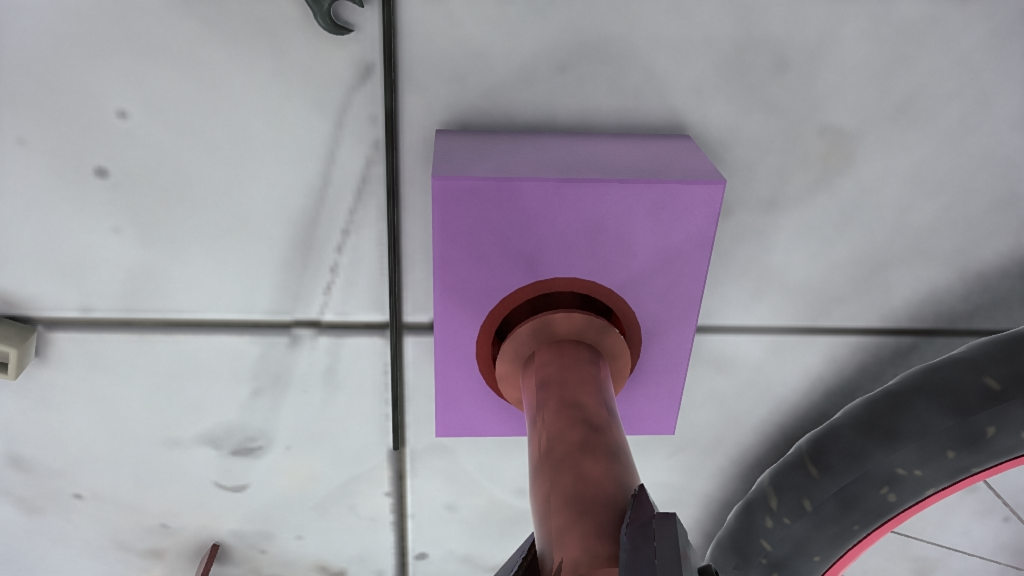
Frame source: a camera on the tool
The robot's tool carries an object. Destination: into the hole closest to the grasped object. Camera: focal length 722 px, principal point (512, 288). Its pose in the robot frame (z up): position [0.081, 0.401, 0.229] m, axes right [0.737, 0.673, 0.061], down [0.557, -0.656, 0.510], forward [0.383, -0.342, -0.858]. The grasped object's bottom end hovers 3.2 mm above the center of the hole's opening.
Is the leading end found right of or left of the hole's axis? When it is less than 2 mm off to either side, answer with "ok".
ok
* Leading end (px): (562, 363)

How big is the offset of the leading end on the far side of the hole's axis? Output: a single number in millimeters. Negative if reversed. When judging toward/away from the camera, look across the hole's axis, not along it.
3.3
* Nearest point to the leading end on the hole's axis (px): (560, 355)
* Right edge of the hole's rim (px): (626, 336)
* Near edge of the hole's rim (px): (547, 292)
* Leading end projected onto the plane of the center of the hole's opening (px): (561, 357)
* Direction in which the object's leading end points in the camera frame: [-0.05, -0.53, 0.85]
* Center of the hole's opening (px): (559, 349)

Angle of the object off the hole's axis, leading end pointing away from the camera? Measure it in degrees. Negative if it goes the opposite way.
-1

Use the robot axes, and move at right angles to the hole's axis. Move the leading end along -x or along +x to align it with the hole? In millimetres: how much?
2.8 mm -x

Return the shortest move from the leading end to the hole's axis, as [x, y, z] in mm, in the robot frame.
[-2.8, 1.9, 0.0]
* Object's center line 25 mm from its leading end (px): (571, 416)
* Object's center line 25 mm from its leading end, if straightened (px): (572, 415)

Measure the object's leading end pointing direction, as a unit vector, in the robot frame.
[-0.01, 0.02, -1.00]

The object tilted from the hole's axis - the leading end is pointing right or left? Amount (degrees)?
1° right
